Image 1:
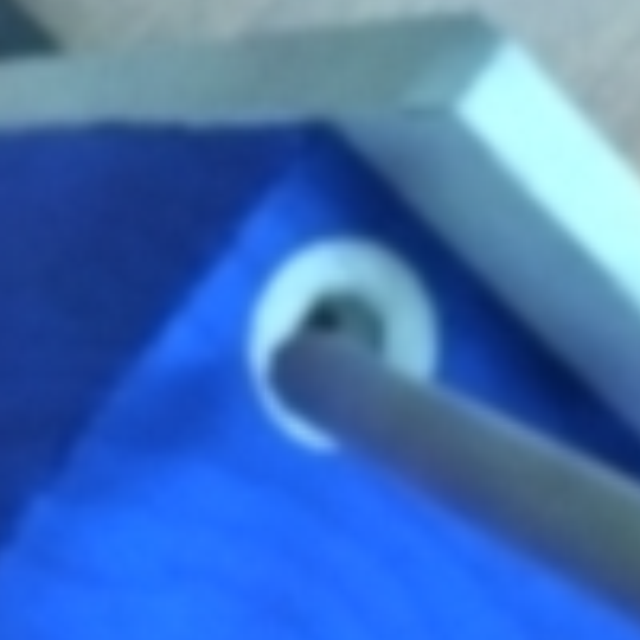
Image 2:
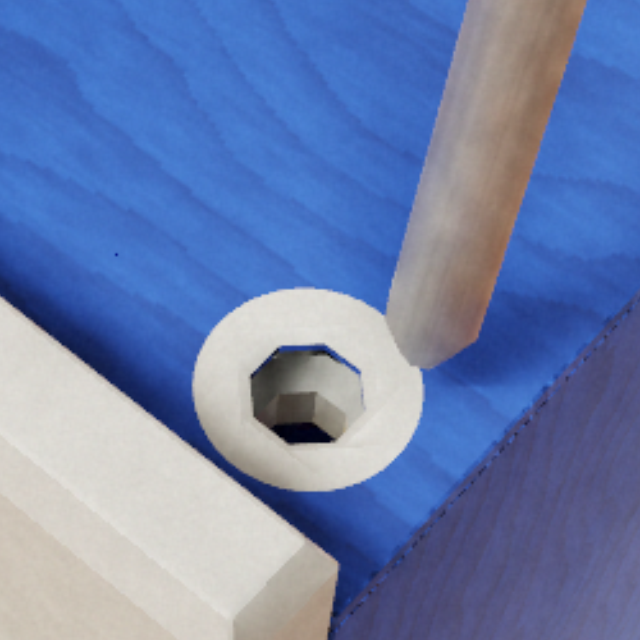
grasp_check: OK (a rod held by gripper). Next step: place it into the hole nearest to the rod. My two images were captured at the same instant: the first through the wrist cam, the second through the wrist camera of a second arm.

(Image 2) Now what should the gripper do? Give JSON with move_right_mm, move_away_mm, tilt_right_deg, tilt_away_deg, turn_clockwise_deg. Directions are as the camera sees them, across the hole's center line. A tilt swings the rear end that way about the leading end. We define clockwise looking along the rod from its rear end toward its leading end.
{"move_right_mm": -8.3, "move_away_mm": -2.0, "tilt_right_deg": -3, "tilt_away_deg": -8, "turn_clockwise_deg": 0}
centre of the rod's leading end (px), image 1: (283, 358)
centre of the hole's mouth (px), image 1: (345, 344)
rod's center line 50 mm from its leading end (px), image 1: (585, 526)
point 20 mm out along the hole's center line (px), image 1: (466, 363)
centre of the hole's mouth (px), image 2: (307, 388)
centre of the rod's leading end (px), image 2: (421, 353)
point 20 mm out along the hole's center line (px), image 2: (322, 260)
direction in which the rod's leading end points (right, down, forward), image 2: [-0.03, 0.58, 0.82]
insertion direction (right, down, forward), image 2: [0.06, 0.47, 0.88]
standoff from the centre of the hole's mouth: 5 mm
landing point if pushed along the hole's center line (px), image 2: (415, 383)
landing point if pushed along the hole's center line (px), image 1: (257, 354)
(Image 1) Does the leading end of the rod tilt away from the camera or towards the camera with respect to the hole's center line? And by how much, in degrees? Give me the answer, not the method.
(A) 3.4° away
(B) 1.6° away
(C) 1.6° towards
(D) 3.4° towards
A
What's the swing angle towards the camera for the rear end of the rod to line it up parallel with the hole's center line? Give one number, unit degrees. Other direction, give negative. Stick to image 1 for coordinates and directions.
-3.4
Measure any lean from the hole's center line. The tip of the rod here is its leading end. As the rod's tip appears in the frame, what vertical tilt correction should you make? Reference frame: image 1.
Tip tilted down
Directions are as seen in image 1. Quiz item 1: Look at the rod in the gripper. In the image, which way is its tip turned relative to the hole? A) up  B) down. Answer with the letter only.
A
